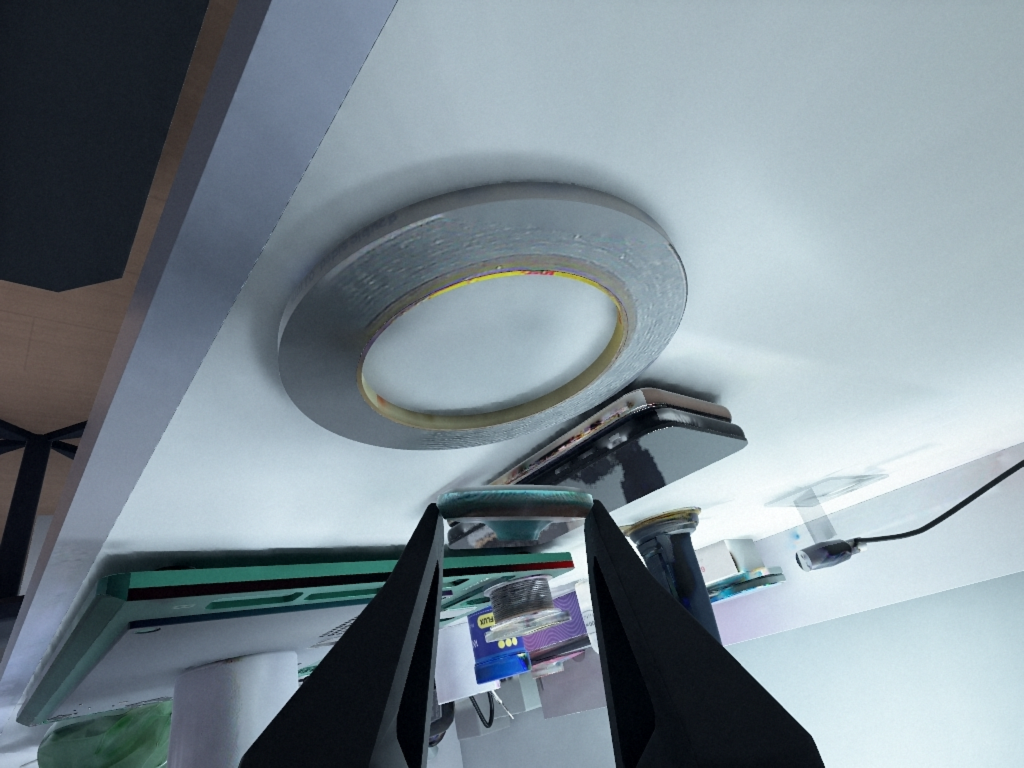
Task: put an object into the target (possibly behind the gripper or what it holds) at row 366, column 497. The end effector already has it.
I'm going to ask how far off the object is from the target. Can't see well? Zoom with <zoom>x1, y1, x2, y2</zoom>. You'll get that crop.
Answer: <zoom>300, 200, 740, 640</zoom>
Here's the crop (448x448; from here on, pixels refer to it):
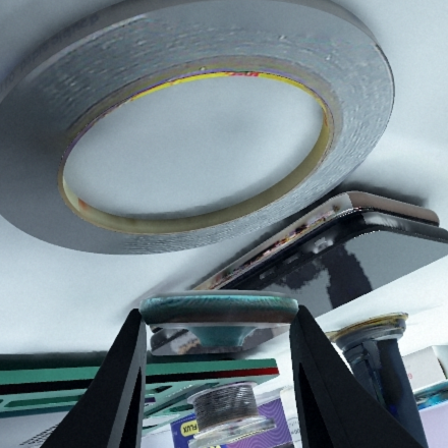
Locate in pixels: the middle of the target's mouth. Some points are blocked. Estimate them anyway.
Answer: x=200, y=169
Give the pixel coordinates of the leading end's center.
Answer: x=218, y=294
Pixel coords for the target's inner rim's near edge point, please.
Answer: x=180, y=82
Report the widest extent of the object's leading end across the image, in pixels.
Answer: 149
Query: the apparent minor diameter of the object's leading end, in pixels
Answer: 13
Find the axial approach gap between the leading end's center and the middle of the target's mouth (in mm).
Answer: 35
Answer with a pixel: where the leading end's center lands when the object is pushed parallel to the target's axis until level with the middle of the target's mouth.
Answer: x=192, y=188
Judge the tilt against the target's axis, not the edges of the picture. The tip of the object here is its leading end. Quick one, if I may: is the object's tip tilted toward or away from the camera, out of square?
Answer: Toward
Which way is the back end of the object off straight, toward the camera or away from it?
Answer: Away from the camera, by 13°.
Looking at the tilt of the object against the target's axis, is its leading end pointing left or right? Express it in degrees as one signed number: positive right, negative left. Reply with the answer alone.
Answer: 14
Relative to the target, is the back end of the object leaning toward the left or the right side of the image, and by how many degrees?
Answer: Toward the left side, 14 degrees
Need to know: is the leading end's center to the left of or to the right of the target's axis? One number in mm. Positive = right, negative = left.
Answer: -4
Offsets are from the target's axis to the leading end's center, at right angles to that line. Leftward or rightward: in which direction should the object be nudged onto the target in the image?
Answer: Rightward
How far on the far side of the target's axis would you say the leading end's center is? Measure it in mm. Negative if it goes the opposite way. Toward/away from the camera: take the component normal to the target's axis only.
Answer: 9
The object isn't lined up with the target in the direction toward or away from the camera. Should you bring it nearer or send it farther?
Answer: Nearer
